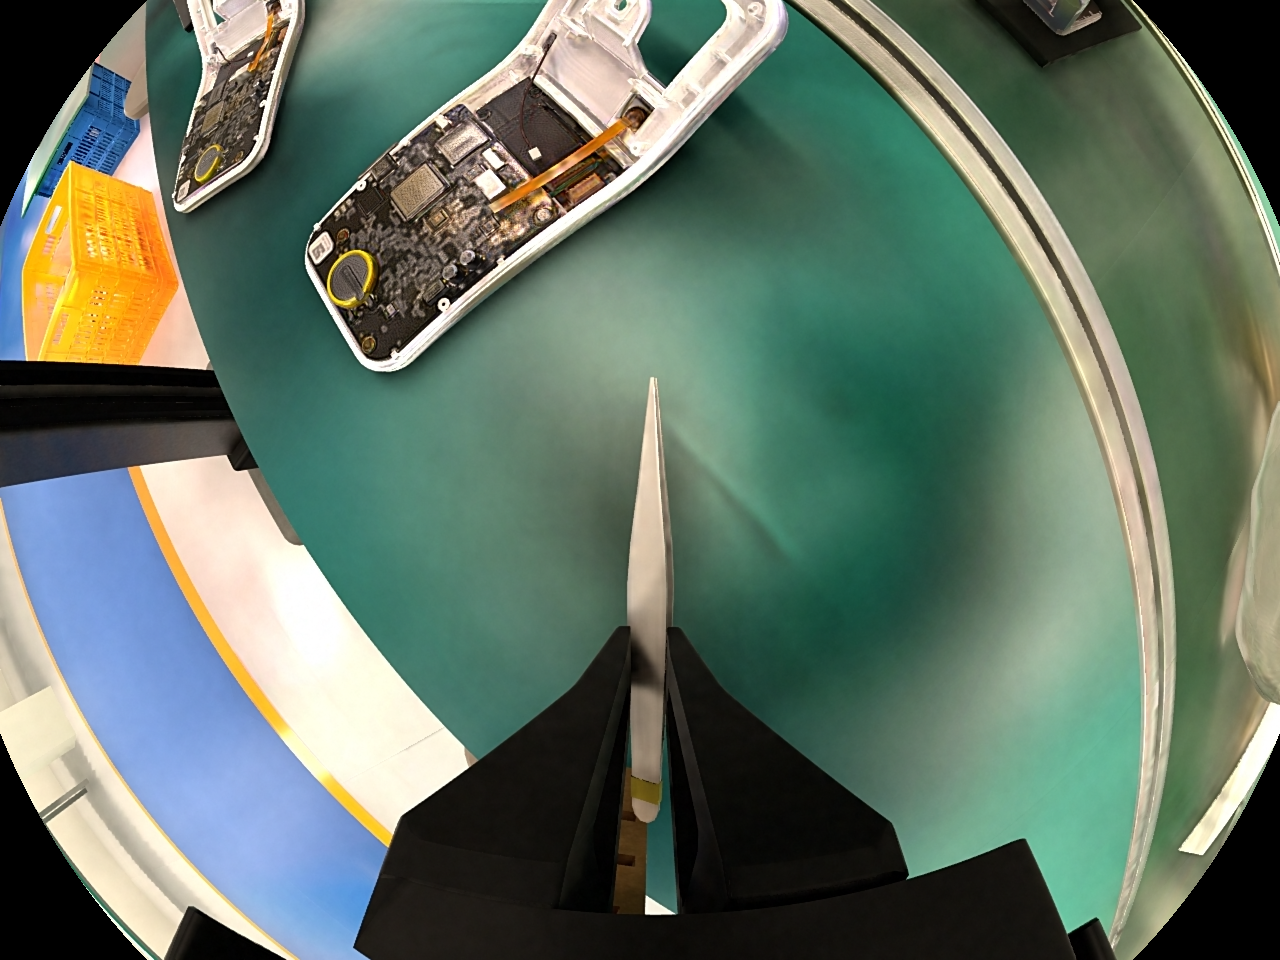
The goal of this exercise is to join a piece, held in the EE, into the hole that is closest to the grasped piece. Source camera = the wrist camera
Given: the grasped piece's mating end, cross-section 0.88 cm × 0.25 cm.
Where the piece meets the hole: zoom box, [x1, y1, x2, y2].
[570, 760, 720, 910]
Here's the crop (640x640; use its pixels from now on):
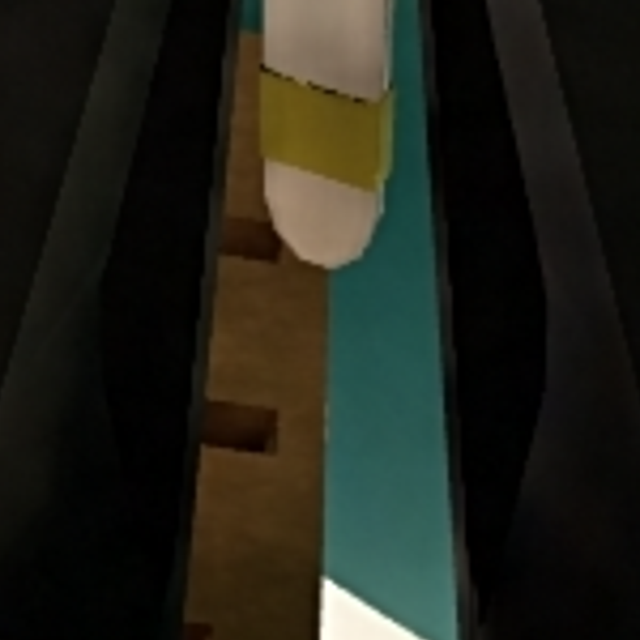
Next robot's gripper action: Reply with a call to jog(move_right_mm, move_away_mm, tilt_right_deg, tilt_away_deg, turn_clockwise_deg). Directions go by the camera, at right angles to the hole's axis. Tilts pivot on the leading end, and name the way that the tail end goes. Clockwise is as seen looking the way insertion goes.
jog(-4.1, -5.5, 11, 4, -23)
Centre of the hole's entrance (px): [204, 421]
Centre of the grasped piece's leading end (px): [322, 254]
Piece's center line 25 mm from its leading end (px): [324, 12]
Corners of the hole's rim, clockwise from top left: [132, 386], [280, 409], [277, 456], [126, 433]
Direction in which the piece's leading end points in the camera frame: [0.00, 0.99, 0.14]
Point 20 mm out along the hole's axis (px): [257, 262]
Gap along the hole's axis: 16.8 mm
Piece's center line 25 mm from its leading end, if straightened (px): [403, 13]
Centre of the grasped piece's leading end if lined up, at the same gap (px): [248, 289]
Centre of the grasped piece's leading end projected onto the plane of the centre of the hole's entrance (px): [274, 387]
